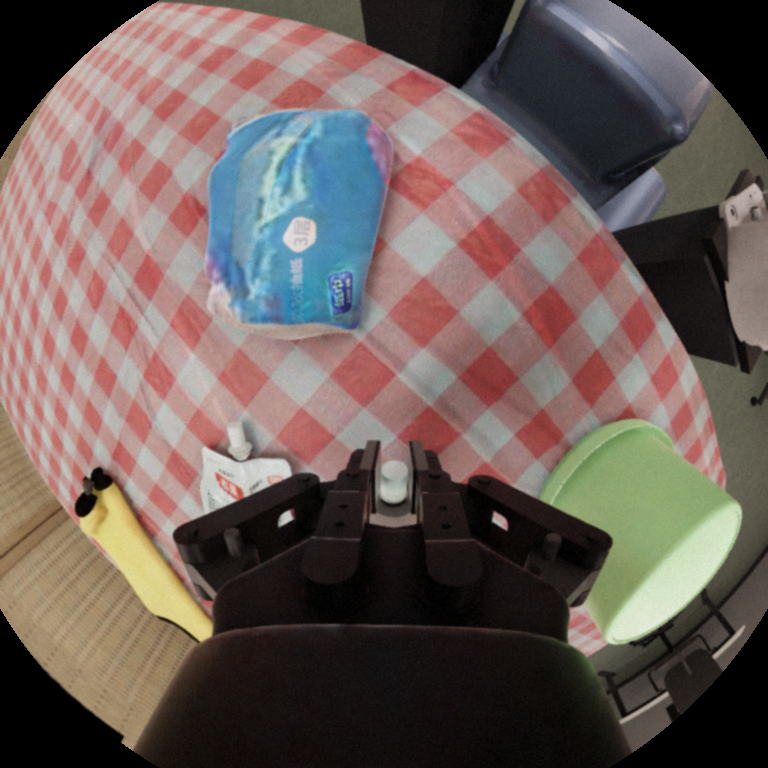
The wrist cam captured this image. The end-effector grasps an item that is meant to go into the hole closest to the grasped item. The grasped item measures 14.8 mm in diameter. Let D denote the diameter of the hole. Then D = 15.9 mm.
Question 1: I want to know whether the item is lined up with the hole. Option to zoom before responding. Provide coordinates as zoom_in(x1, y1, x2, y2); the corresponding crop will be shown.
zoom_in(340, 420, 440, 520)
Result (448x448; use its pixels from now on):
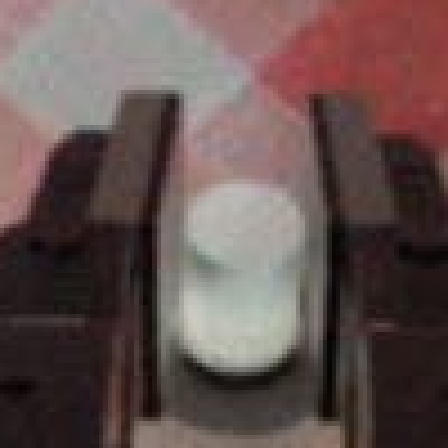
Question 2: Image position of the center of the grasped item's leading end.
(237, 325)
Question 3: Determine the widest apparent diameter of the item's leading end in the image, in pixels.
123
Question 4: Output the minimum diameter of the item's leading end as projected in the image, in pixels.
95
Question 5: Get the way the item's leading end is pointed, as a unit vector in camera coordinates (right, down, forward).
[-0.03, 0.84, 0.54]
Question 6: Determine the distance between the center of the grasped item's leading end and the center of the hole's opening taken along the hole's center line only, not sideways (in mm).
1
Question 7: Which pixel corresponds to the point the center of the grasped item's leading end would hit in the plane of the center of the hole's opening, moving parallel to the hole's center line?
(237, 329)
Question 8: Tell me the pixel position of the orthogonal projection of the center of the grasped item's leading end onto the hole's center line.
(239, 329)
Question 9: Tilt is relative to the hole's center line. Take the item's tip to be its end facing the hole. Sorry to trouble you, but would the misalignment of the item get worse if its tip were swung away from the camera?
No
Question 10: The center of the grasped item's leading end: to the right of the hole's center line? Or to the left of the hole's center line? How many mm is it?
0 mm
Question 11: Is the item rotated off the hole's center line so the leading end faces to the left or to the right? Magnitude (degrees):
2° left
